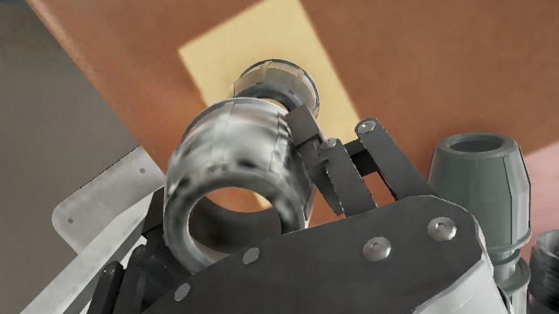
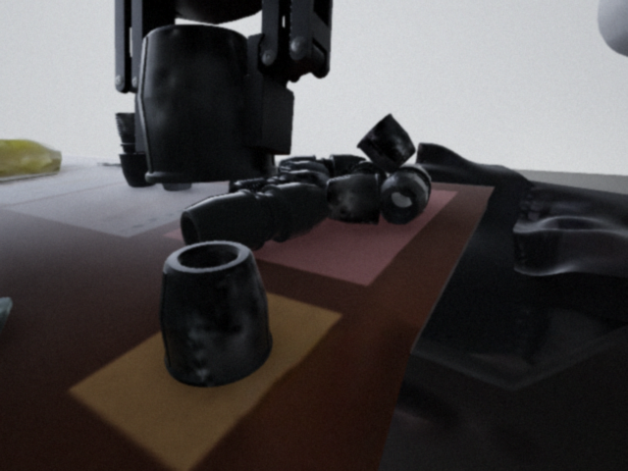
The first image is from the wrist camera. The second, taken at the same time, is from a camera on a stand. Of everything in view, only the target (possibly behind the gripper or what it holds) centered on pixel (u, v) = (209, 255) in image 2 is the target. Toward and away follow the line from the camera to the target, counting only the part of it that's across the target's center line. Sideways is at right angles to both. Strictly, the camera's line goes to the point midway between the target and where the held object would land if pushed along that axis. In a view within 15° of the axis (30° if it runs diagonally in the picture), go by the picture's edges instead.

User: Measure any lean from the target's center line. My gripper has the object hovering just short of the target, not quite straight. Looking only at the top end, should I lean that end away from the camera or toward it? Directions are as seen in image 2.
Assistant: Toward the camera.
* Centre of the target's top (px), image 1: [264, 125]
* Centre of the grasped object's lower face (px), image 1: [246, 162]
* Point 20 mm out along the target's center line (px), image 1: [258, 139]
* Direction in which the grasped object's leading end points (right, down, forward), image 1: [-0.02, -0.36, 0.93]
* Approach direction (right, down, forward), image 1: [0.09, -0.33, 0.94]
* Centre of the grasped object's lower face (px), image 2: [215, 176]
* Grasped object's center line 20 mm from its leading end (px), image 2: [208, 120]
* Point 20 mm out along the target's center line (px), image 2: [203, 207]
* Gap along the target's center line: 32 mm
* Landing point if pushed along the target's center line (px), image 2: [223, 254]
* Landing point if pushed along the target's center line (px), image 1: [258, 136]
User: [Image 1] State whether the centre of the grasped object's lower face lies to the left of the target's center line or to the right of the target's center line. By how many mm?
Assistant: 0 mm
